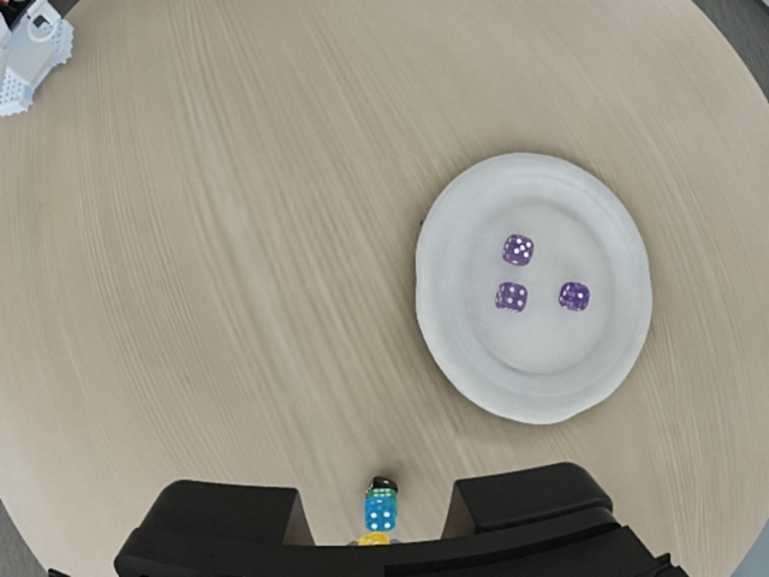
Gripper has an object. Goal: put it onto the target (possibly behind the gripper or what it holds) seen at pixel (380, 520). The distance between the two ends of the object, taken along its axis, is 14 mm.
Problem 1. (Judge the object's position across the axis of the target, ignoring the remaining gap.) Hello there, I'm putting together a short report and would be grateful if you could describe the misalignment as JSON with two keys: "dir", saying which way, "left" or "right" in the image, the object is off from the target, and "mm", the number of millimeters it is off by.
{"dir": "left", "mm": 3}
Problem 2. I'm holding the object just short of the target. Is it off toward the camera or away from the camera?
It's off away from the camera.
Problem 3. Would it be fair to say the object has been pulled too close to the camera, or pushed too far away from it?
pushed
